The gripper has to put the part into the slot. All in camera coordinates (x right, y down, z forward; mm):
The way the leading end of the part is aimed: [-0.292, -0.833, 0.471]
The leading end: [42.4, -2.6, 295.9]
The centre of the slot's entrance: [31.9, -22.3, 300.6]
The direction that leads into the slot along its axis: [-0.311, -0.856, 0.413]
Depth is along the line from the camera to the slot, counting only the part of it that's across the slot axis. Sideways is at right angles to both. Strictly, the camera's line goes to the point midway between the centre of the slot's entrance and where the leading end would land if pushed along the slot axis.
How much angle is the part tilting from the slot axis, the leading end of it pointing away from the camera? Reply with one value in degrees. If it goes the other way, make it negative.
4
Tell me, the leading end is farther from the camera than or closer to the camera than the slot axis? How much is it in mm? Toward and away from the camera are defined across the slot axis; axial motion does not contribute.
5.3 mm farther
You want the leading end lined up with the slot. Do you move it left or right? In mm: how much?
2.4 mm left
